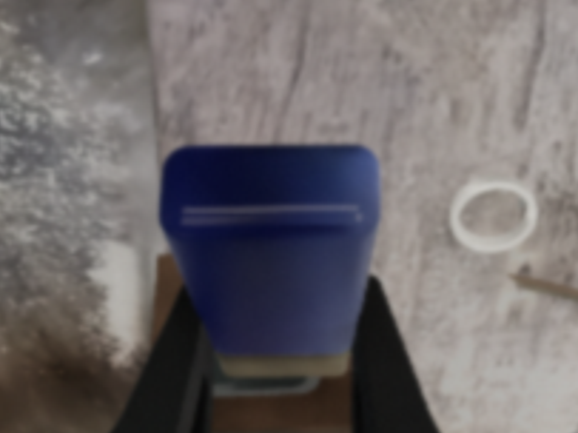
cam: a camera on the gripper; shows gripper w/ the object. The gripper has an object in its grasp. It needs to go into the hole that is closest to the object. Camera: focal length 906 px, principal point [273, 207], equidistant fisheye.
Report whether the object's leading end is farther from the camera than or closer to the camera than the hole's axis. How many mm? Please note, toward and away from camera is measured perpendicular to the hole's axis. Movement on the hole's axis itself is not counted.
closer, 3 mm
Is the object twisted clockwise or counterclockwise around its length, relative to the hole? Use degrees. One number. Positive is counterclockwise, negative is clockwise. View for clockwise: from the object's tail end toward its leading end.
-1
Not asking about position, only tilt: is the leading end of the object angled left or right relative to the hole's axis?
left
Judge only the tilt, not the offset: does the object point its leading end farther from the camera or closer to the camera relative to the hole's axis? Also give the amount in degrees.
farther, 13 degrees
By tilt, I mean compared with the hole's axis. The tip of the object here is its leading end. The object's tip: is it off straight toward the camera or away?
Away, by 13°.
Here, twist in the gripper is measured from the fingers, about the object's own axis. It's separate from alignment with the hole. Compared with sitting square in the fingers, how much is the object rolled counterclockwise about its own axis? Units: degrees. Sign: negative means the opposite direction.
1
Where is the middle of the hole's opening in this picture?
[244, 361]
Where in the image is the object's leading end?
[285, 350]
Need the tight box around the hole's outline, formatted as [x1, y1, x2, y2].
[179, 332, 308, 391]
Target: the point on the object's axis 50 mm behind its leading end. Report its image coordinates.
[282, 267]
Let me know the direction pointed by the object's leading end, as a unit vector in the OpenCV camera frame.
[0.02, 0.38, 0.93]
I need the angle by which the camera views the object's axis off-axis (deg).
13 degrees
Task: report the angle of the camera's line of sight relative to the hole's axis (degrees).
26 degrees
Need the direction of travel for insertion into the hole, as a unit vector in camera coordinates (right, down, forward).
[0.11, 0.57, 0.82]
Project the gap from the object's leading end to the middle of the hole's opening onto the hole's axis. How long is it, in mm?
5 mm
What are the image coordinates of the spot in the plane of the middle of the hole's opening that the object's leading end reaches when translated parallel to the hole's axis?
[287, 361]
